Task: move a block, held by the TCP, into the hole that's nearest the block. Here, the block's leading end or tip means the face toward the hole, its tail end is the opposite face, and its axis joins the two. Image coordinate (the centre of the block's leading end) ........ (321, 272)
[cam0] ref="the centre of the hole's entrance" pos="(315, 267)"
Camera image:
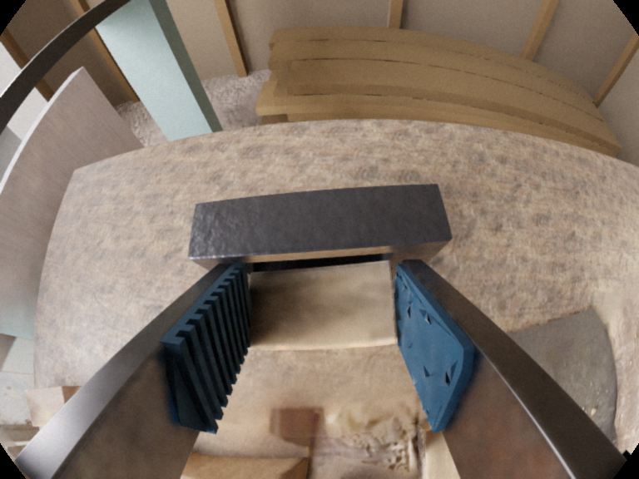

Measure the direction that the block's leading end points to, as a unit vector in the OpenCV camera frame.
[-0.04, -0.92, 0.39]

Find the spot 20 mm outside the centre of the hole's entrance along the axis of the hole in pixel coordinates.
(318, 331)

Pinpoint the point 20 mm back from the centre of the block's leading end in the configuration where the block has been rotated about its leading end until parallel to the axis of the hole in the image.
(324, 334)

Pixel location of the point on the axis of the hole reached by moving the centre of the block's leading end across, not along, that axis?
(315, 270)

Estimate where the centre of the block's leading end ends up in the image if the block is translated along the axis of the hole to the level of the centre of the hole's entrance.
(321, 269)

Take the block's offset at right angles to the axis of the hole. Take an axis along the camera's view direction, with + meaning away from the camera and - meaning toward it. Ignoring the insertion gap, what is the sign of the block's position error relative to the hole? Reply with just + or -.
+

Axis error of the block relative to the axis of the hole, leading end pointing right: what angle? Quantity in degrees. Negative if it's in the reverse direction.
+1

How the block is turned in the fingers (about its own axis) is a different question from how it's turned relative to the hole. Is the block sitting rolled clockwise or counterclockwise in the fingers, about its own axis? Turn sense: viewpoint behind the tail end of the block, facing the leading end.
counterclockwise

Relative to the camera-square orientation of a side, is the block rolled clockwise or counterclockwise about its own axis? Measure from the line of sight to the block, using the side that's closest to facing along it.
counterclockwise

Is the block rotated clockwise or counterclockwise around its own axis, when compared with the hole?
counterclockwise

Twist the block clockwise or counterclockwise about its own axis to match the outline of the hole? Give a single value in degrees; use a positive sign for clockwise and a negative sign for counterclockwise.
+7

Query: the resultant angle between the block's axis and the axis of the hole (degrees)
1°
